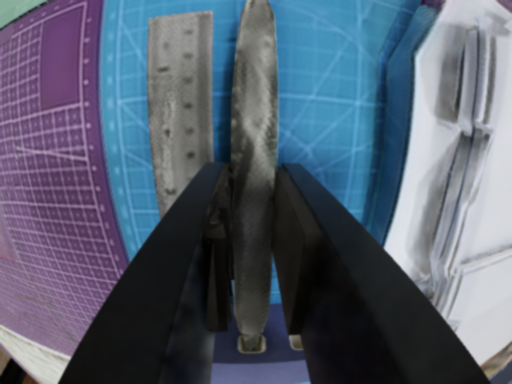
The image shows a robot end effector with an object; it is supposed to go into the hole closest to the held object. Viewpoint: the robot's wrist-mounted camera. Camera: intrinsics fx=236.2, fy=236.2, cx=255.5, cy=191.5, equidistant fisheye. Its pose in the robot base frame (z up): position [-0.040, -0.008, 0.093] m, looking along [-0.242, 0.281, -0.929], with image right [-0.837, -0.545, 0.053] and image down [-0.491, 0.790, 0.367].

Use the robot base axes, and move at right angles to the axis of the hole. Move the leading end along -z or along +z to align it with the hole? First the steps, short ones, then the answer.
Move right ≈ 0.3 mm, along [-0.84, -0.53, 0.04]
Move farther from the camera ≈ 4.5 mm, along [-0.03, -0.02, -1.00]
z: 0.3 × 0.04 + 4.5 × -1.0 = -4.5 mm
Answer: -z
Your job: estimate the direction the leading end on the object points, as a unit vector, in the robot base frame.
[-0.52, 0.84, 0.12]
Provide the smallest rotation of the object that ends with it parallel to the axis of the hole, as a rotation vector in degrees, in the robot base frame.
[-6, -4, 1]
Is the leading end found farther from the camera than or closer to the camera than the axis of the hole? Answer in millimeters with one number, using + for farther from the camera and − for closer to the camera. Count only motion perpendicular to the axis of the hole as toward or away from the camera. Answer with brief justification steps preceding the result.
Leading end at [251, 350], hole at [251, 343]
Gap along the axis ≈ 0.4 mm
Pushed straight in, it lands at [251, 351]
Its miss has a component of 7.5 px closer to the camera
Scale that way ≈ 1.66 px/mm
Offset = 7.5 / 1.66 = 4.5 mm
Answer: -4.5
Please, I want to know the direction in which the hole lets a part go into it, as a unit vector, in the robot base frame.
[-0.53, 0.85, 0.00]
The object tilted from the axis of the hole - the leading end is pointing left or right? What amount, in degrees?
0 degrees
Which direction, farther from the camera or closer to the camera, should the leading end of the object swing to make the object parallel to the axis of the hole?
Farther
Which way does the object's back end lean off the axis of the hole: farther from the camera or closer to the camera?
Farther
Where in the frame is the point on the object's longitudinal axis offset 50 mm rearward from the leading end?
[251, 266]
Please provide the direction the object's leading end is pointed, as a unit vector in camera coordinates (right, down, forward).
[-0.02, 0.97, 0.25]
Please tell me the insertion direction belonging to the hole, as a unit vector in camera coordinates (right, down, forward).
[-0.01, 0.93, 0.37]
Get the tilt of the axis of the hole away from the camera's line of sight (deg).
32 degrees
